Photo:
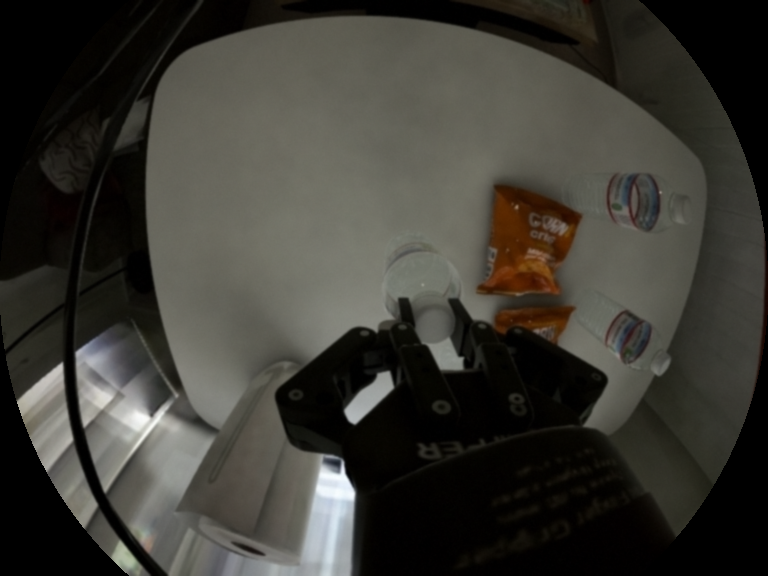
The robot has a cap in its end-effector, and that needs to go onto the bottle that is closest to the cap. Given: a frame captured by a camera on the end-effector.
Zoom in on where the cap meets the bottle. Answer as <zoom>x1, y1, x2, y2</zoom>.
<zoom>360, 260, 460, 360</zoom>
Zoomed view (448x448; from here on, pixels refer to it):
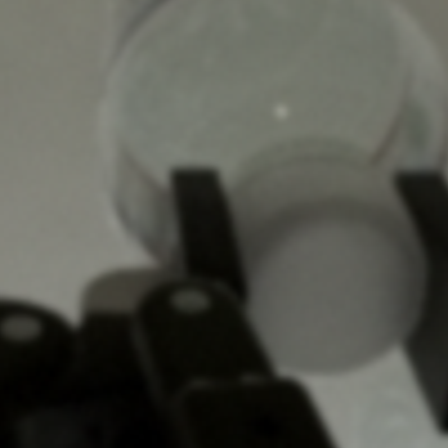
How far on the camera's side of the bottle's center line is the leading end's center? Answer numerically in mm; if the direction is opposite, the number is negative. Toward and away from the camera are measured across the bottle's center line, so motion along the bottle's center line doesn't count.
2.0
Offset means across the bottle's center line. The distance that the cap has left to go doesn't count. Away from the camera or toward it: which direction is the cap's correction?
Away from the camera.
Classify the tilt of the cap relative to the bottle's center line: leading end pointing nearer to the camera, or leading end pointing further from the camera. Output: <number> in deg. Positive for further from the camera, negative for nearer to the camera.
-2
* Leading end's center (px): [309, 242]
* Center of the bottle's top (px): [308, 235]
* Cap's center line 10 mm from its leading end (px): [320, 276]
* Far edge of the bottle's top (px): [335, 319]
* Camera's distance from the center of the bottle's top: 17.5 cm
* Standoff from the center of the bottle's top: 6.2 mm
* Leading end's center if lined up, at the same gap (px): [314, 254]
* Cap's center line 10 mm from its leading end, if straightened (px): [319, 274]
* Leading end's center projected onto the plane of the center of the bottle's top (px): [303, 224]
